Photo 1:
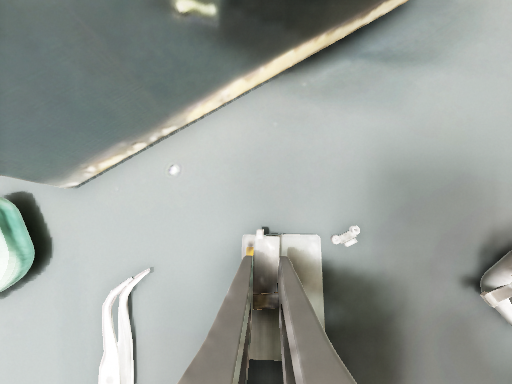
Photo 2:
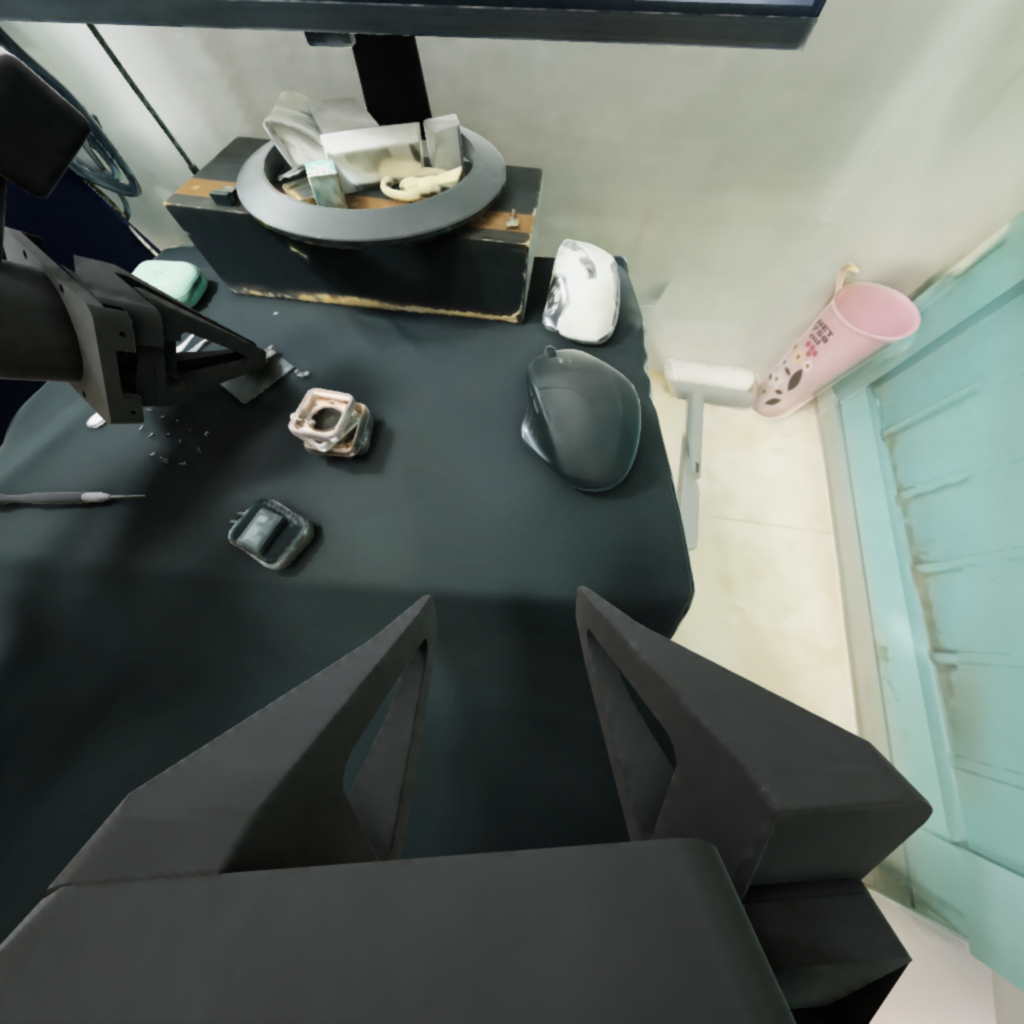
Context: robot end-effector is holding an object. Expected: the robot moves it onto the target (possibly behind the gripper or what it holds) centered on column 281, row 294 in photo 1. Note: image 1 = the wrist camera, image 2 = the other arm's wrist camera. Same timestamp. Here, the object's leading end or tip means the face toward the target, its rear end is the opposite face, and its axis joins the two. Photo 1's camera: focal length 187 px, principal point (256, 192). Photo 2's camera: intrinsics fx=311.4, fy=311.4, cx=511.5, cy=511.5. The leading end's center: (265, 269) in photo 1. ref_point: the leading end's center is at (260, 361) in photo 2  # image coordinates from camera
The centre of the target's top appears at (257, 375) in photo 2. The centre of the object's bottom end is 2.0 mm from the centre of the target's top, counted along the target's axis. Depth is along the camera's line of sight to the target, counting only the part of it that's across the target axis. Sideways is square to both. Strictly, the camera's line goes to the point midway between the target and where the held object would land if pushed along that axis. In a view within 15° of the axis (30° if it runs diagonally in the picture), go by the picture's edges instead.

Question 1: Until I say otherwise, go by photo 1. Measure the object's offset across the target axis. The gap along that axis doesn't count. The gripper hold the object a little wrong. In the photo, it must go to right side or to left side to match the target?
Right side
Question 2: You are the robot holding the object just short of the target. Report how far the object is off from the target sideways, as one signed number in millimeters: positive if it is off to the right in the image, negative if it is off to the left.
-6 mm
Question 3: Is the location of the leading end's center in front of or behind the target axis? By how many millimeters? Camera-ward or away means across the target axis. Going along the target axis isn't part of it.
11 mm in front
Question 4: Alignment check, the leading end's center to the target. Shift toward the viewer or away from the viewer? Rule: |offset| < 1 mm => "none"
Away
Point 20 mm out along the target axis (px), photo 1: (286, 319)
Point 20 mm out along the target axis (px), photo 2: (237, 355)
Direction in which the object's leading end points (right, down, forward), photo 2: [-0.02, 0.34, 0.94]
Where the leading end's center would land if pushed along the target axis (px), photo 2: (262, 363)
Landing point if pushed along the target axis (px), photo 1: (265, 268)
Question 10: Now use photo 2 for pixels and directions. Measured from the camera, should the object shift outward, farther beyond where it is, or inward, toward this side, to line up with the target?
Inward
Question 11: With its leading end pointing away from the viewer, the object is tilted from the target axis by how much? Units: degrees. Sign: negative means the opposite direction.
1.3
